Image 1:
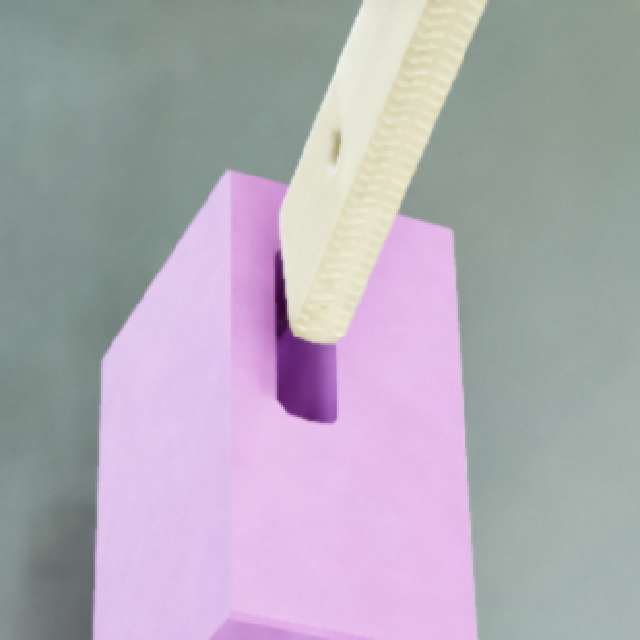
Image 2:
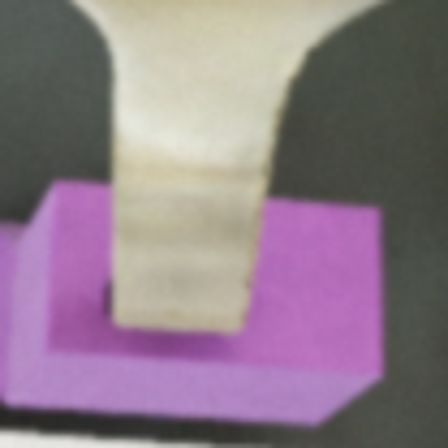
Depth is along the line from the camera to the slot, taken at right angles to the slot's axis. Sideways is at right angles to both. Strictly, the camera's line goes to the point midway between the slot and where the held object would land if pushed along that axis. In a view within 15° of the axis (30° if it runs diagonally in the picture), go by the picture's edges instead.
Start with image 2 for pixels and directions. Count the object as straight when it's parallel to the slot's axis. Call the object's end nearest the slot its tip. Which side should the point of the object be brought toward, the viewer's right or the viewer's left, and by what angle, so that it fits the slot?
The viewer's left, 11°
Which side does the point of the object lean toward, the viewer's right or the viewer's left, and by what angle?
The viewer's right, 11°
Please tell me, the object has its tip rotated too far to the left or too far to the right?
Too far to the right.
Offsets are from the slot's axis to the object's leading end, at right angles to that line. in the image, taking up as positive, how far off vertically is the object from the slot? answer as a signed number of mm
-3.9 mm
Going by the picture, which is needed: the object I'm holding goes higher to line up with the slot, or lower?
higher
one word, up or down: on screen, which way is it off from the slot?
down
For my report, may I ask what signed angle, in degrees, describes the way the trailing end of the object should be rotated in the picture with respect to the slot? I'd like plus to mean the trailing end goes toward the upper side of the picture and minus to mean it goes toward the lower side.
+5°
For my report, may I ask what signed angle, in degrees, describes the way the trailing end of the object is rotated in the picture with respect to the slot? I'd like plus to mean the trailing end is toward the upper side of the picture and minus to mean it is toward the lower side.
-5°
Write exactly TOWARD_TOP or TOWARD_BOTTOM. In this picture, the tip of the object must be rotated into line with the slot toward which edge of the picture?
TOWARD_BOTTOM
